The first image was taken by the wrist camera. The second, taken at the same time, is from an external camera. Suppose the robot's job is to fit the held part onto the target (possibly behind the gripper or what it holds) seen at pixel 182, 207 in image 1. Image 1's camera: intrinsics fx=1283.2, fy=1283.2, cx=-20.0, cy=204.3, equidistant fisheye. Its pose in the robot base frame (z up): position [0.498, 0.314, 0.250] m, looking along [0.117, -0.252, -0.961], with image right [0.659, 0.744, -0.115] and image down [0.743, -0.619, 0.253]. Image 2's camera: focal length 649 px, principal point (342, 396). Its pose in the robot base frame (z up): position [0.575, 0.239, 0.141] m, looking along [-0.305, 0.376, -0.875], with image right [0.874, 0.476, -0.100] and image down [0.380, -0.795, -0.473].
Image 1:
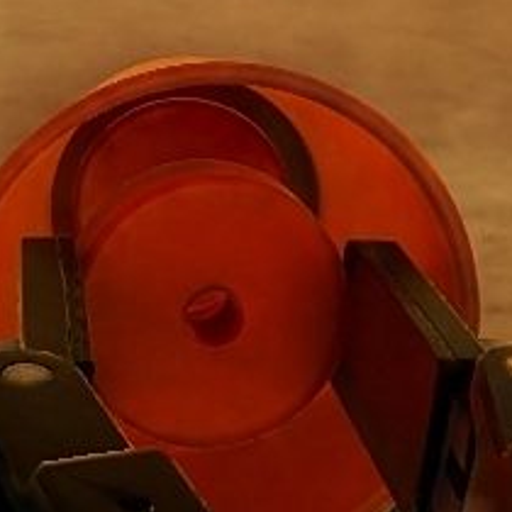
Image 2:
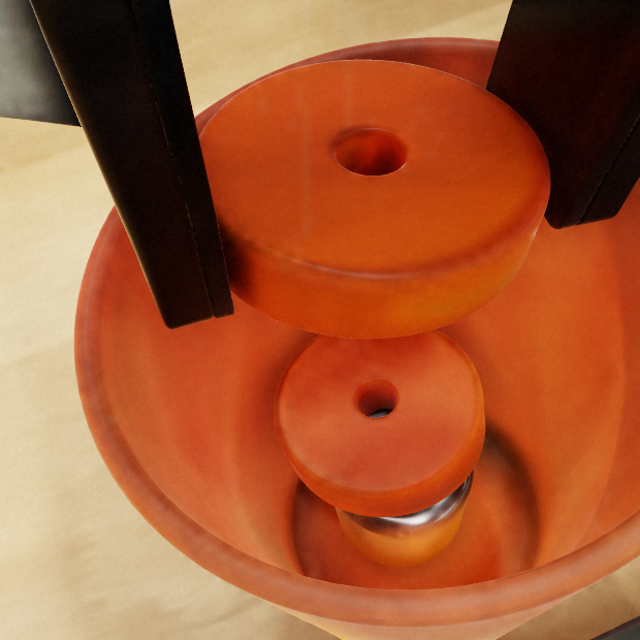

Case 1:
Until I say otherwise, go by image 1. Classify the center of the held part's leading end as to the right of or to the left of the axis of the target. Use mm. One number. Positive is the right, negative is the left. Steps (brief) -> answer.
Leading end at (199, 294), target at (182, 207)
Gap along the axis ≈ 44.2 mm
Pushed straight on, it lands at (186, 210)
Its miss has a component of 3.5 px to the right
Scale that way ≈ 5.9 px/mm
Offset = 3.5 / 5.9 = 0.6 mm
=> 0.6
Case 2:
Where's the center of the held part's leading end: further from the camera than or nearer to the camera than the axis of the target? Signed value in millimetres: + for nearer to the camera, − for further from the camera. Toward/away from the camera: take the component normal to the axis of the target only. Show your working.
Image 1: leading end at (199, 294), target at (182, 207)
Image 2: leading end at (363, 221), target at (376, 398)
Let g be the gap along the axis, d the offset away from image 1's camera, and s the offset to the right in image 1
s ≈ 0.6 mm
In image 1 it looks 12.0 mm out along the axis: 0.26 g + 0.97 d - 0.01 s = 12.0
In image 2 it looks 20.7 mm out along the axis: 0.47 g - 0.79 d + 0.39 s = 20.7
Solving: g = 44.4 mm, d = 0.5 mm
=> -0.5
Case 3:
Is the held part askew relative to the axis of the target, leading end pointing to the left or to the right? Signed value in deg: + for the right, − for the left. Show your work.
Leading end at (199, 294)
10 mm back along its center line: (213, 313)
If it were straight, that would be at (203, 319)
The difference has a component of 10.6 px to the right
At about 7.75 px/mm, that's 10.6 / 7.75 = 1.4 mm
Its rear end leans asin(1.4 / 10) = 8° that way, so its leading end points to the left
=> -8
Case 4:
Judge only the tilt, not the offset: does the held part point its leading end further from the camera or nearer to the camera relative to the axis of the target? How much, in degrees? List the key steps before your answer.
Leading end at (199, 294)
10 mm back along its center line: (213, 313)
If it were straight, that would be at (203, 319)
The difference has a component of 3.7 px nearer to the camera
At about 7.3 px/mm, that's 3.7 / 7.3 = 0.5 mm
Its rear end leans asin(0.5 / 10) = 3° that way, so its leading end points further from the camera
=> Further, 3°
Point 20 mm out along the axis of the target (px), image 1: (187, 240)
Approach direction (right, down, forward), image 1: [0.11, -0.25, 0.96]
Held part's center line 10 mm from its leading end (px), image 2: (365, 145)
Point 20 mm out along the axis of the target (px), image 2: (369, 335)
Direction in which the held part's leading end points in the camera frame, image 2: [0.01, 0.57, 0.82]
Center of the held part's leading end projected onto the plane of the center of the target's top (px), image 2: (381, 399)
